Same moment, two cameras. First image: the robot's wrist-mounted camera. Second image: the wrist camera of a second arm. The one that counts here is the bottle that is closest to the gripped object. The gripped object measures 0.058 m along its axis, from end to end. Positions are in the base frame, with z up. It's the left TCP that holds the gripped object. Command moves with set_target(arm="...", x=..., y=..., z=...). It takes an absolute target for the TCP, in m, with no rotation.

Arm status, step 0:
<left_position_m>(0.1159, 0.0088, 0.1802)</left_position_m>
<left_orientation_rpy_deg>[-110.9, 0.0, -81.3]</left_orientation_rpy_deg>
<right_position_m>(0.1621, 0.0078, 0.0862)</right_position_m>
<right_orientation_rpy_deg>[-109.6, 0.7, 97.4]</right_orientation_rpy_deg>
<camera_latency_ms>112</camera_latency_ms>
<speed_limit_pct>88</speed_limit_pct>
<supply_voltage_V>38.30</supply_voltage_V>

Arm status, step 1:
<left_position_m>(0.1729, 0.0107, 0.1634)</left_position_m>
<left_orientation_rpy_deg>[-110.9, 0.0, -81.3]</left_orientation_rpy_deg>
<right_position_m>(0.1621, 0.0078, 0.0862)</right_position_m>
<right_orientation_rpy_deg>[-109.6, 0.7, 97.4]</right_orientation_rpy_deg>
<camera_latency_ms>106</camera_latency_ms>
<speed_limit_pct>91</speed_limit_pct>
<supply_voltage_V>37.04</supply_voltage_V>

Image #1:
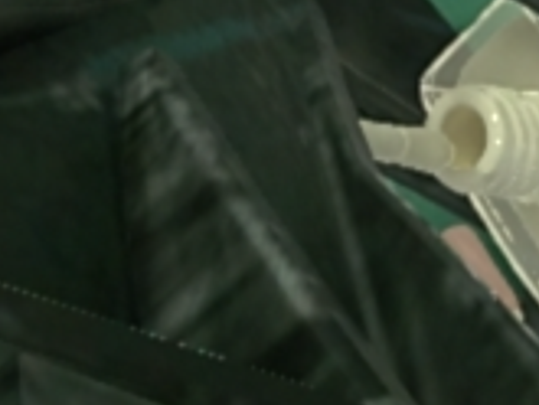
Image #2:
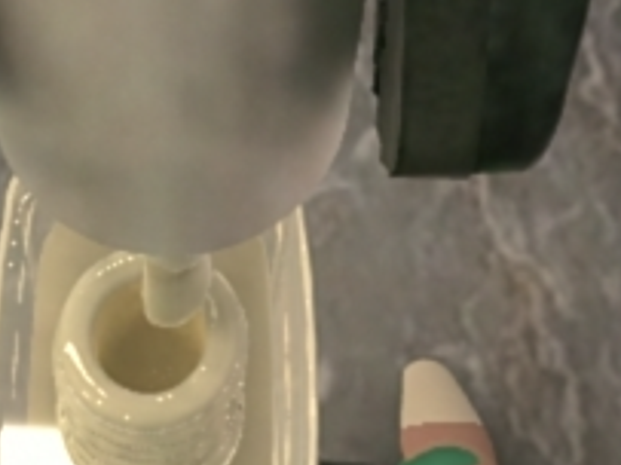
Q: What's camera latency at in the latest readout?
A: 106 ms
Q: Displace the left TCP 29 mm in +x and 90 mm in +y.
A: set_target(arm="left", x=0.2019, y=0.1007, z=0.1634)
